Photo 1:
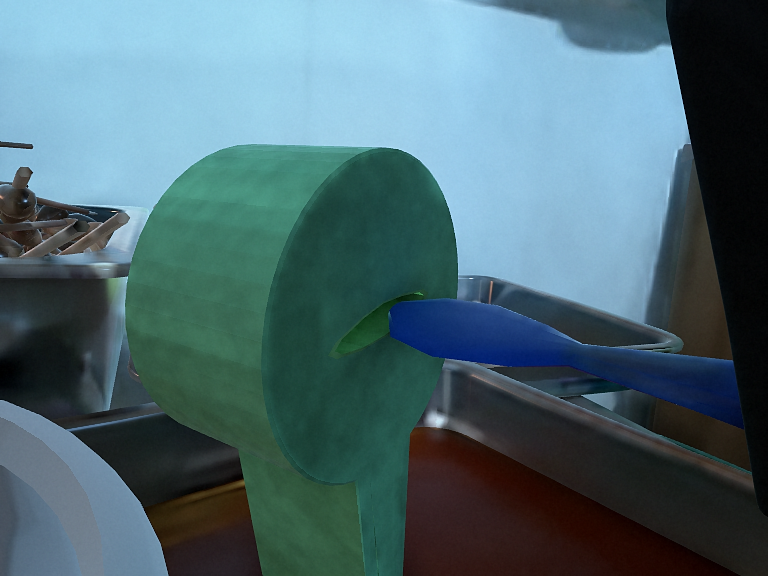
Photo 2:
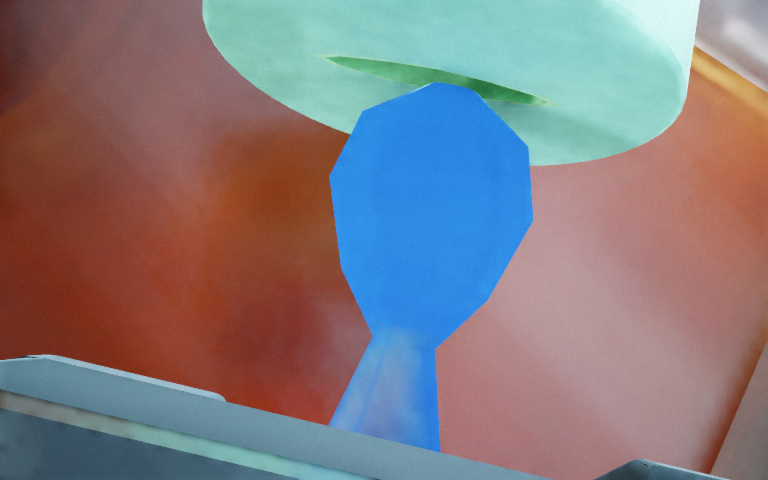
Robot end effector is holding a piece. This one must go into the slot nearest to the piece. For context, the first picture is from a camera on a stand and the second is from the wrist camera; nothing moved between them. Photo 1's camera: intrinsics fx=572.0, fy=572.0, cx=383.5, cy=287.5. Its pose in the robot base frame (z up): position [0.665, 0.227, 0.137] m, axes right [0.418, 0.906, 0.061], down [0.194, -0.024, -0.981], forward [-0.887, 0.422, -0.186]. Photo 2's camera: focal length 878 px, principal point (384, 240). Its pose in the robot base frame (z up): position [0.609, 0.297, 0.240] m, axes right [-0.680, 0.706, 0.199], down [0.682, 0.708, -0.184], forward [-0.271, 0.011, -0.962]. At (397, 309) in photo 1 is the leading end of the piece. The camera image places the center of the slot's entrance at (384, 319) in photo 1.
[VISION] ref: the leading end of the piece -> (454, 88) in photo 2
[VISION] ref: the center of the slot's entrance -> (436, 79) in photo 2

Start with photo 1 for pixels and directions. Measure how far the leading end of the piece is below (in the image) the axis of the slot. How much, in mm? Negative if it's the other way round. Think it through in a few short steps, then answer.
Leading end at (397, 309), slot at (384, 319)
Gap along the axis ≈ 1.7 mm
Pushed straight in, it lands at (391, 308)
Its miss has a component of 12.4 px up in the image
Scale that way ≈ 4.13 px/mm
Offset = 12.4 / 4.13 = 3.0 mm
So: -3.0
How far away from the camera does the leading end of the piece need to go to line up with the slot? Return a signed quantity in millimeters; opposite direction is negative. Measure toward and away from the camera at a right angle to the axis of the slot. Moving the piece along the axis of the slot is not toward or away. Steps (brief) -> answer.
Photo 1: leading end at (397, 309), slot at (384, 319)
Photo 2: leading end at (454, 88), slot at (436, 79)
Let g be the gap along the axis, d the offset away from photo 1's camera, and s the offset downward in photo 1
s ≈ -3.0 mm
In photo 1 it looks 2.5 mm out along the axis: 0.85 g + 0.52 d + 0.01 s = 2.5
In photo 2 it looks 3.2 mm across the axis (right is positive): 0.9 d - 0.43 s = 3.2
Solving: g = 1.7 mm, d = 2.1 mm
So: -2.1
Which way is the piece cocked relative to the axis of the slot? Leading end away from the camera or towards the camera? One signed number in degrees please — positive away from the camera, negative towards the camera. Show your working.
Leading end at (397, 309)
50 mm back along its center line: (610, 362)
If it were straight, that would be at (612, 353)
The difference has a component of 0.5 px away from the camera
At about 0.93 px/mm, that's 0.5 / 0.93 = 0.5 mm
Its rear end leans asin(0.5 / 50) = 1° that way, so its leading end points towards the camera
So: -1
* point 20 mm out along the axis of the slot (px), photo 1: (459, 335)
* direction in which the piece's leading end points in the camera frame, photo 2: [0.21, -0.96, 0.19]
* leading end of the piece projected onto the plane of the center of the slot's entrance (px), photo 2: (456, 79)
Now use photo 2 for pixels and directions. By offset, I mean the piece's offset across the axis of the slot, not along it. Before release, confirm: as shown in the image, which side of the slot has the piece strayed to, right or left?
Right
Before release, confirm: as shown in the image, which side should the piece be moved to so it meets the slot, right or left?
Left
